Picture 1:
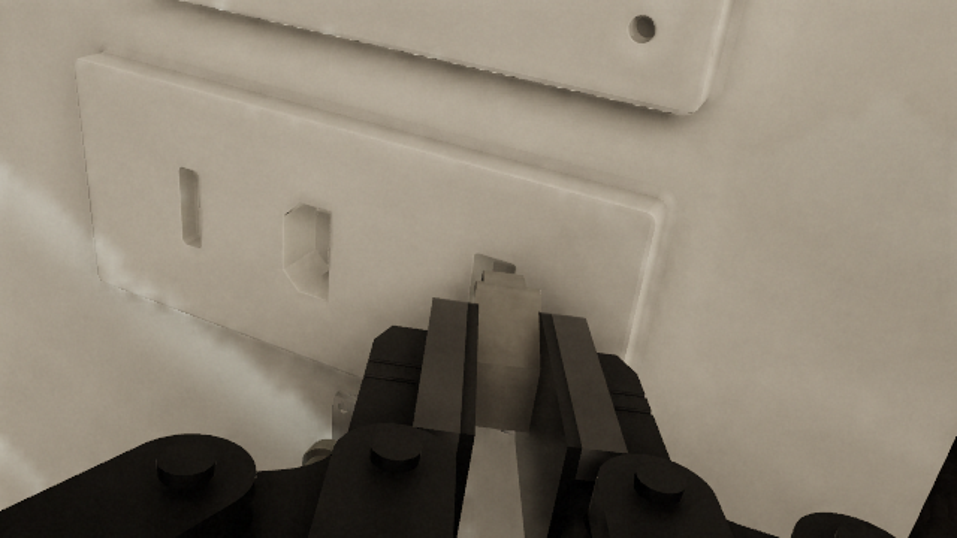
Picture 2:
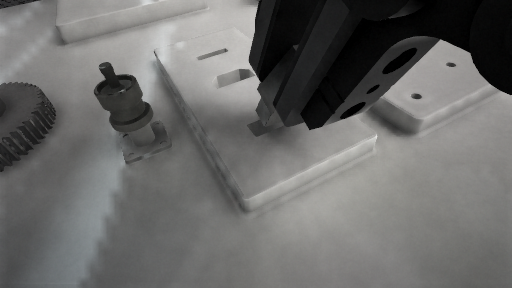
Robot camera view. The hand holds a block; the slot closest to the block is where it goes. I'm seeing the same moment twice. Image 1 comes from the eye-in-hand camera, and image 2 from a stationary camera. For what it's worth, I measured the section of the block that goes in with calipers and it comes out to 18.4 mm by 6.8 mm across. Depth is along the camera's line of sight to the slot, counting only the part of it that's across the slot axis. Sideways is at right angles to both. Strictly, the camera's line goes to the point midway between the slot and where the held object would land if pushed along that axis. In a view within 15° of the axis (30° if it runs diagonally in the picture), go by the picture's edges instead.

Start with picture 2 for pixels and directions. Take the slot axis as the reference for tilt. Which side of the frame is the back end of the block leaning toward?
Right

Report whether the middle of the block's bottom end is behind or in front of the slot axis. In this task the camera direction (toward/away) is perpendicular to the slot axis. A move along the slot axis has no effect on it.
In front

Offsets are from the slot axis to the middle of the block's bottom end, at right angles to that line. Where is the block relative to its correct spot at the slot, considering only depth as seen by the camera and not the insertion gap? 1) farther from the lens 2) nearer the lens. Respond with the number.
2

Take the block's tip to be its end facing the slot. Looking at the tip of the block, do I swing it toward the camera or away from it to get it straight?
Toward
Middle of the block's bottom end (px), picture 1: [495, 324]
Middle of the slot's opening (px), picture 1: [487, 309]
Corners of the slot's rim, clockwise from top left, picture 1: [474, 252], [515, 265], [500, 362], [462, 349]
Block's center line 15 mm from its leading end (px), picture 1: [498, 364]
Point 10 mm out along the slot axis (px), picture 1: [463, 335]
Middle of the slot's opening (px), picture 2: [275, 120]
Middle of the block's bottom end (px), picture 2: [283, 111]
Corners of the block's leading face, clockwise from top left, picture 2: [255, 110], [300, 98], [309, 113], [264, 127]
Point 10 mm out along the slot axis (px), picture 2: [273, 97]
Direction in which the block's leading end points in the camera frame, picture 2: [-0.25, 0.46, 0.85]
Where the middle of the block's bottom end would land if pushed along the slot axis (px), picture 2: [283, 125]
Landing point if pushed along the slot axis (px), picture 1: [508, 309]
